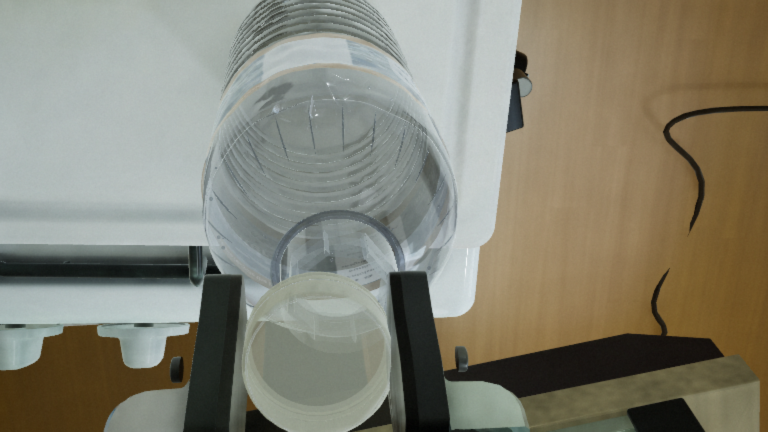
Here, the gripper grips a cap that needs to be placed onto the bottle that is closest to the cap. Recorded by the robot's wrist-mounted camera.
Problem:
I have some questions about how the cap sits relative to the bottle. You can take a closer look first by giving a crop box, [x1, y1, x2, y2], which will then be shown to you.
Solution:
[210, 152, 490, 432]
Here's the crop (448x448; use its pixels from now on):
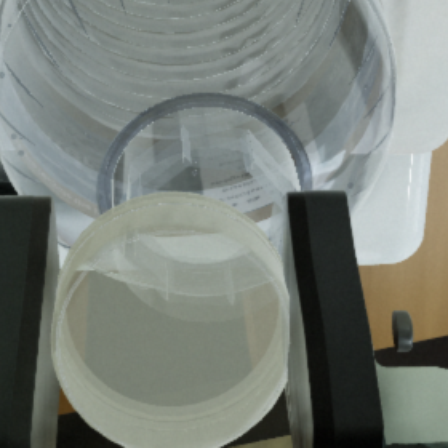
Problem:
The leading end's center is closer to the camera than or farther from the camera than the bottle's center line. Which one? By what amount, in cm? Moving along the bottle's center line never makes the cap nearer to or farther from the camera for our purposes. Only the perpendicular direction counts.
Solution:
farther, 0.20 cm
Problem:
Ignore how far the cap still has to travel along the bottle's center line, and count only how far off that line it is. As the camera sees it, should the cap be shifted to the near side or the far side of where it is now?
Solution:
the near side
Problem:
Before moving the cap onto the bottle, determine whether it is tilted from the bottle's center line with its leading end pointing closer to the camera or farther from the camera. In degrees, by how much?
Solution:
farther, 13.5 degrees
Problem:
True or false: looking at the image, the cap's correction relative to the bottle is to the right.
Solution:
True
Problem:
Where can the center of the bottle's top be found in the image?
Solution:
[210, 233]
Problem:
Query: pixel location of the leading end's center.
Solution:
[173, 306]
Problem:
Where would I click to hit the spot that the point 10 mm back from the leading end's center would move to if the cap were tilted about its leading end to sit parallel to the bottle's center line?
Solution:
[175, 353]
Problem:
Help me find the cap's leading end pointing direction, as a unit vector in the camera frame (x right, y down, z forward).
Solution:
[-0.08, -0.17, 0.98]
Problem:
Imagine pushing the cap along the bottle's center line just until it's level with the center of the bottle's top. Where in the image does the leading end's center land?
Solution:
[169, 250]
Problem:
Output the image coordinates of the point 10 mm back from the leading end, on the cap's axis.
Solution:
[174, 334]
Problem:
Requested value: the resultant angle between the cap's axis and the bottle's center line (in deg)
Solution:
13.5 degrees
